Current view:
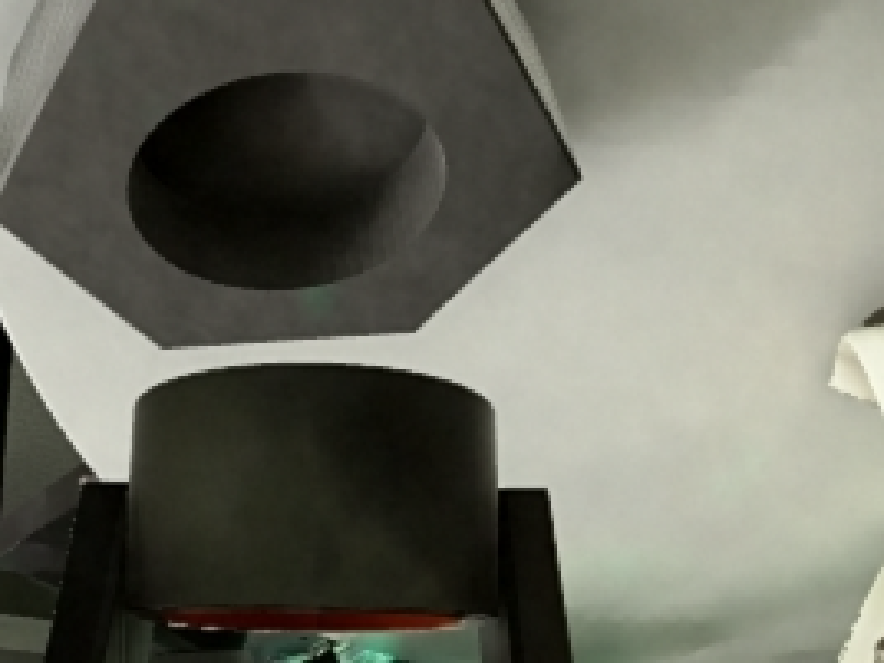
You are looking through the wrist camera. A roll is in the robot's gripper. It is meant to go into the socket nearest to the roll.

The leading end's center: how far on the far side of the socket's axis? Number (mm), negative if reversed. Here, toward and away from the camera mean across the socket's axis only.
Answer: 2.5

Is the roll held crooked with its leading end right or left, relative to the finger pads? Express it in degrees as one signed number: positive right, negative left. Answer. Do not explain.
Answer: 0

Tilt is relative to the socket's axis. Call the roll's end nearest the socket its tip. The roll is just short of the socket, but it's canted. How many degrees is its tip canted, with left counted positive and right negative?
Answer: -7°

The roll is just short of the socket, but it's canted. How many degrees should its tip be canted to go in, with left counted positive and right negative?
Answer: +7°

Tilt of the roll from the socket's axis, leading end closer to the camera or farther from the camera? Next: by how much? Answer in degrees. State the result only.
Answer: closer, 15°

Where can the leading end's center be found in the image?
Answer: (314, 415)

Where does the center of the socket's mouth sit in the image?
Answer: (287, 193)

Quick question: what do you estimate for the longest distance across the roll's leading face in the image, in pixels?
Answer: 362 px

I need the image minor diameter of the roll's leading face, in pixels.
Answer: 98 px

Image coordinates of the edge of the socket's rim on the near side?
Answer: (275, 72)

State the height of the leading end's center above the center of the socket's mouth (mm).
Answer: 35.9 mm

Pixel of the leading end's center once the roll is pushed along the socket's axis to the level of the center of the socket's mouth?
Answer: (292, 204)
